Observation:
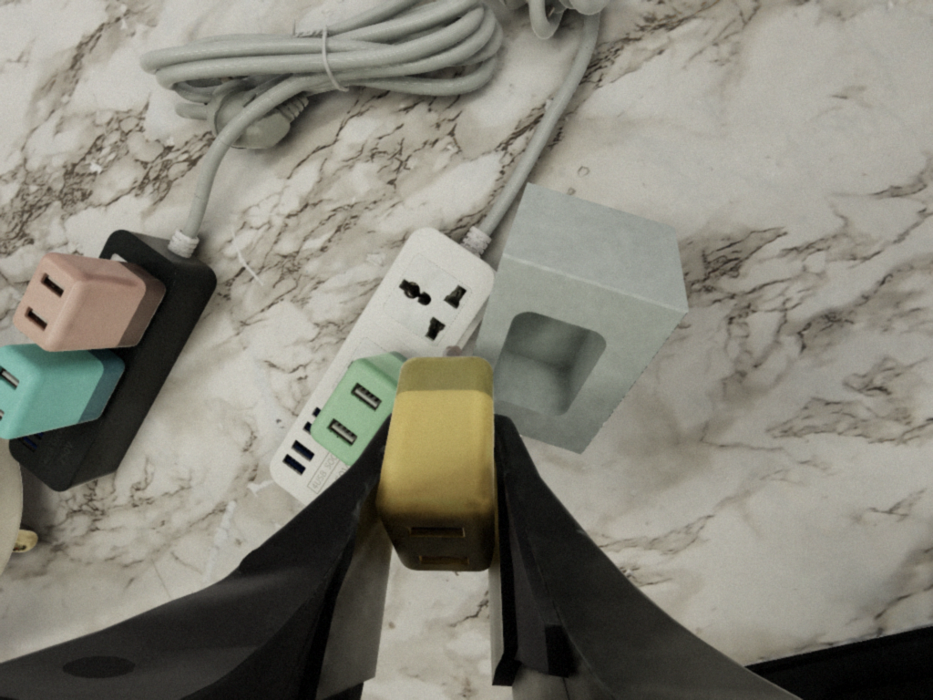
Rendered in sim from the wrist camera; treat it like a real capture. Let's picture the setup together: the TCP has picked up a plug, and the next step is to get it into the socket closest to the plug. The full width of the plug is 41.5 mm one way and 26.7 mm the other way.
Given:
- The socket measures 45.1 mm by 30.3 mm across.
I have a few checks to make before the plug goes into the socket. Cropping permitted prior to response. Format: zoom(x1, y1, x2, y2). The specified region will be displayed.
zoom(240, 220, 700, 680)
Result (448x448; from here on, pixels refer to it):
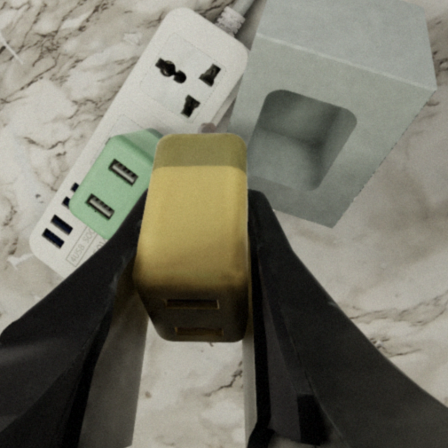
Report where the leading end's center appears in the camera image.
(209, 136)
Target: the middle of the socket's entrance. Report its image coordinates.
(294, 145)
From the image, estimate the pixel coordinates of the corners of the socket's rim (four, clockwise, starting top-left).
(270, 84), (363, 114), (313, 194), (238, 170)
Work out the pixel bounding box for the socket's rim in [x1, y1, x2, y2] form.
[238, 84, 363, 194]
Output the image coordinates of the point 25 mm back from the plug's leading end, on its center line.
(204, 195)
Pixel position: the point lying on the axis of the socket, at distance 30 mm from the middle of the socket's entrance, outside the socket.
(281, 216)
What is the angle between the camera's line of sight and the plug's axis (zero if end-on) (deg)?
47
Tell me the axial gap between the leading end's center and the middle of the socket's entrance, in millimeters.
5
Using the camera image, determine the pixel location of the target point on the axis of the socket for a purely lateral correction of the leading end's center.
(292, 155)
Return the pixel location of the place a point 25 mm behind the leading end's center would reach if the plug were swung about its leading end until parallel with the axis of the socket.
(188, 192)
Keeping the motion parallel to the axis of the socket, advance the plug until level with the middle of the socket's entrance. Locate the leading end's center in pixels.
(212, 127)
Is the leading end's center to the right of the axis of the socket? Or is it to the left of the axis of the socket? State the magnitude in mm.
29 mm left
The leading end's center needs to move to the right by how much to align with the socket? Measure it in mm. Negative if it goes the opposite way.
+29
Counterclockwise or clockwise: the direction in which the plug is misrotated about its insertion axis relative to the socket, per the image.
counterclockwise
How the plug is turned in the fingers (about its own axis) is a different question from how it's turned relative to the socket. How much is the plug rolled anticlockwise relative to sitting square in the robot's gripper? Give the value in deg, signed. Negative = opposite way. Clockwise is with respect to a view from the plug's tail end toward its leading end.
+6
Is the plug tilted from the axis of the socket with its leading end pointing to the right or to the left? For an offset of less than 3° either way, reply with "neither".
Left
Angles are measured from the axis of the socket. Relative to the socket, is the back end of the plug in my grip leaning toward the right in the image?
Yes
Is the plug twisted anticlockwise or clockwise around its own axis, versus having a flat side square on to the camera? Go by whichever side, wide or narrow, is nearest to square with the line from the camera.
Anticlockwise
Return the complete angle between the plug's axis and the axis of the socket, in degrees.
12
